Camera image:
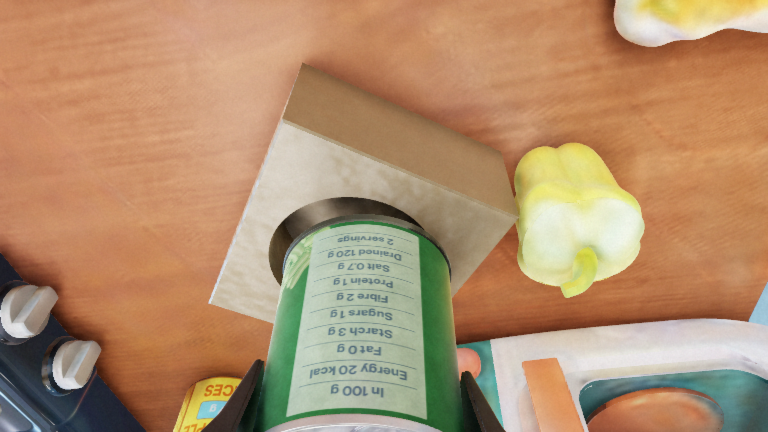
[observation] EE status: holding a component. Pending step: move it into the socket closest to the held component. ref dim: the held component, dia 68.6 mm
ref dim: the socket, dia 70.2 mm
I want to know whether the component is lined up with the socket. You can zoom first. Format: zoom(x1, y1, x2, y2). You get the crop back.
zoom(200, 92, 540, 432)
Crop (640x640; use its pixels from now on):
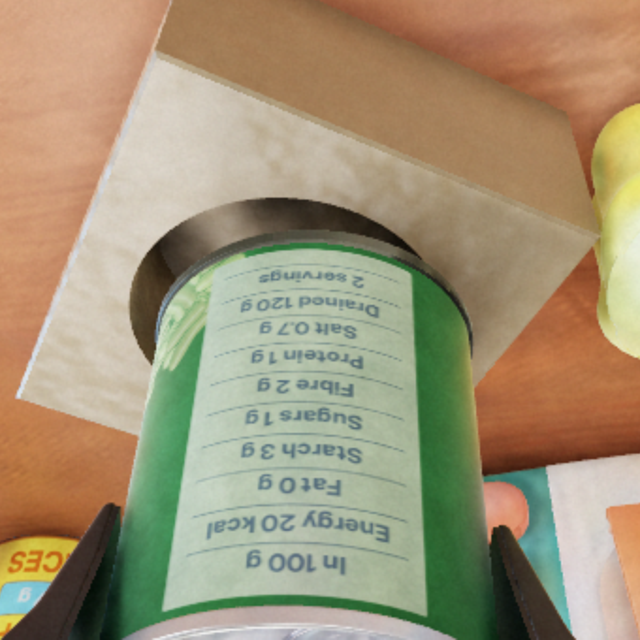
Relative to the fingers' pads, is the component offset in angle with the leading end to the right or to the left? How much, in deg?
0°
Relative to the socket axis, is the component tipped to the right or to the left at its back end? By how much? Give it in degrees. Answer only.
Right, 1°
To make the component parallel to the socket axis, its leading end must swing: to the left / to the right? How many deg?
Right, 1°
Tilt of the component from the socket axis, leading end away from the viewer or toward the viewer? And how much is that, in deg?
Toward, 5°
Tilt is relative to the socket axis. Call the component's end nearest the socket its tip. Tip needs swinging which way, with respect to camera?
Away from the camera.
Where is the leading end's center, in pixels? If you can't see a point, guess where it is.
x=315, y=342
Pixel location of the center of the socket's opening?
x=286, y=323
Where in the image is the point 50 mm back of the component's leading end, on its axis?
x=305, y=552
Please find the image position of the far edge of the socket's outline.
x=279, y=426
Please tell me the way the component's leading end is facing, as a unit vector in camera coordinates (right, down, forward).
[0.01, -0.69, 0.72]
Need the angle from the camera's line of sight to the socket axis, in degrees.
44°
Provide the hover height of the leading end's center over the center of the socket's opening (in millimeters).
5 mm
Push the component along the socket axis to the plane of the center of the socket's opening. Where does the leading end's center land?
x=316, y=325
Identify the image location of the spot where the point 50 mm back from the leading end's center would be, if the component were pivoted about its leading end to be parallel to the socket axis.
x=301, y=540
